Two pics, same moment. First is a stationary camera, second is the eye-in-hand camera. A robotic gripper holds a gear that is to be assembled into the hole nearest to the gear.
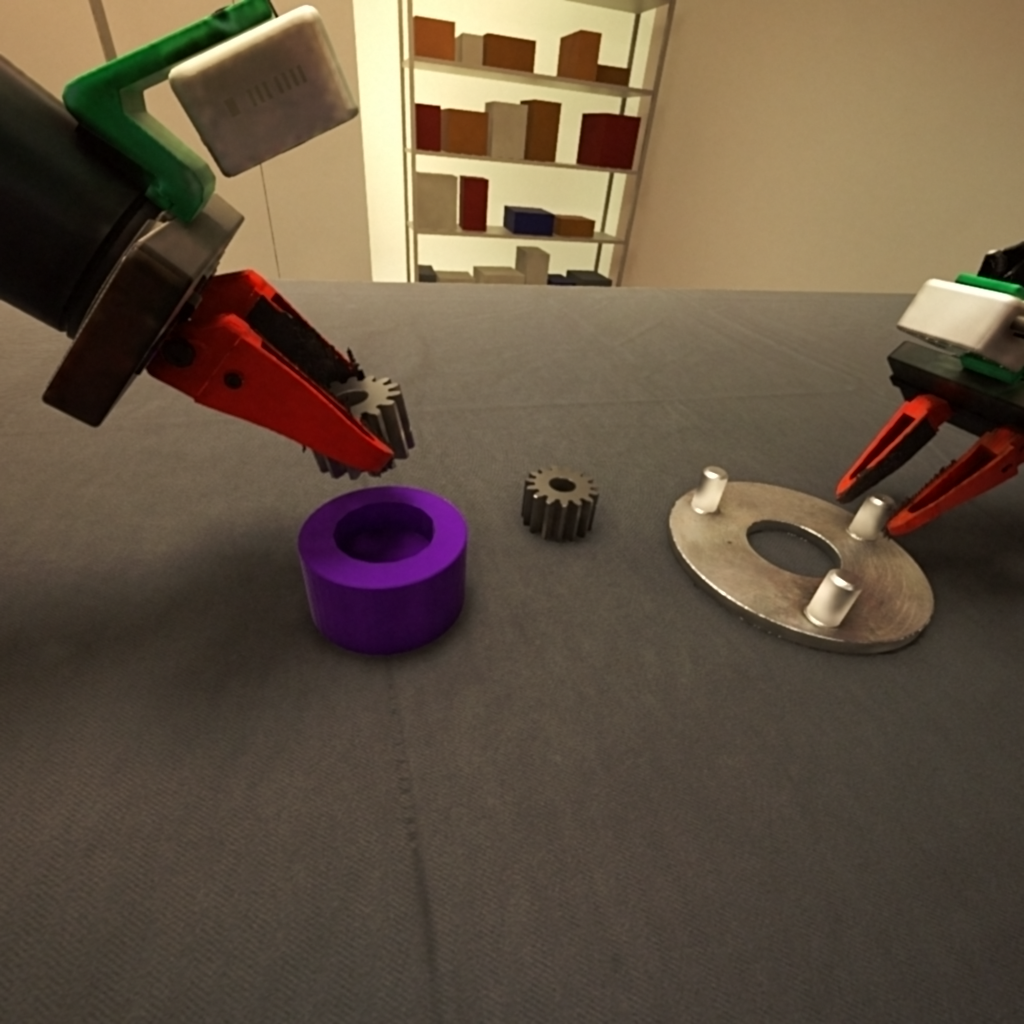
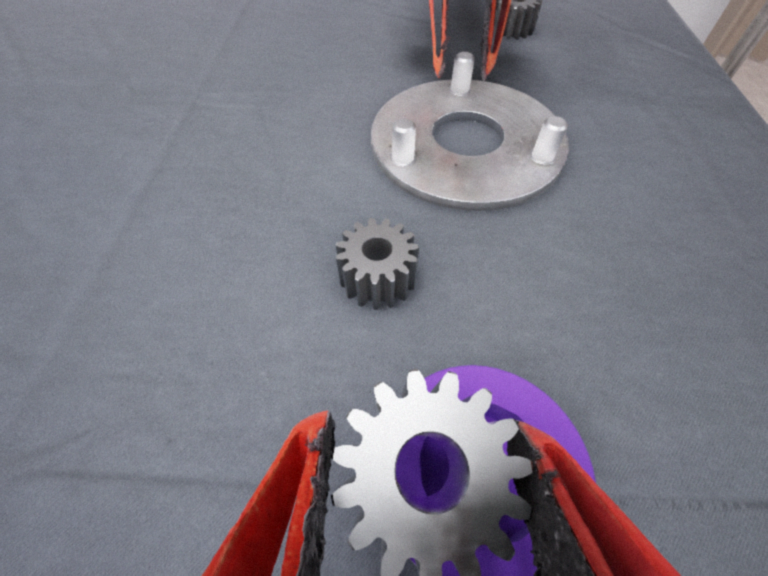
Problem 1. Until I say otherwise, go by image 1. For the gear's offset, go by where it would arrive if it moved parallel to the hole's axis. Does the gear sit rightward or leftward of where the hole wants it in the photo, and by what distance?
Leftward, 5 mm

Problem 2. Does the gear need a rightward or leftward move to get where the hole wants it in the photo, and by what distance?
Rightward, 5 mm

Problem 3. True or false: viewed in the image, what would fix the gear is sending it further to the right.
True

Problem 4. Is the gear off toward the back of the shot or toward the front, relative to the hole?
Toward the back

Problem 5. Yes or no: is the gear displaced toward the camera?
No

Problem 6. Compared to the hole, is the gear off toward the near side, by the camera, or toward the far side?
Toward the far side, 23 mm.

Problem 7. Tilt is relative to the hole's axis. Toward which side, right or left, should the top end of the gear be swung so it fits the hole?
right
